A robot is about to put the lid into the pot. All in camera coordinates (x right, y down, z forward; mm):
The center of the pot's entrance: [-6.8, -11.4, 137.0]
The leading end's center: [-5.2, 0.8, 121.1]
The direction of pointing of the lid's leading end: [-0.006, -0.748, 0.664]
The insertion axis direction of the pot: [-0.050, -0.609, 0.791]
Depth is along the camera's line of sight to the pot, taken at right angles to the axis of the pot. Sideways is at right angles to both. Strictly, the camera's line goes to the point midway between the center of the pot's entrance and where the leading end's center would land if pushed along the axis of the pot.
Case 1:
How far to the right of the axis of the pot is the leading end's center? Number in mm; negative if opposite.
0.6

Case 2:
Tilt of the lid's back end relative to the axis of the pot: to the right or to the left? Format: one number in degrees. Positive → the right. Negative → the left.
-2

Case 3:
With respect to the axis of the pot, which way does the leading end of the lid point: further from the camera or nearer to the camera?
Nearer
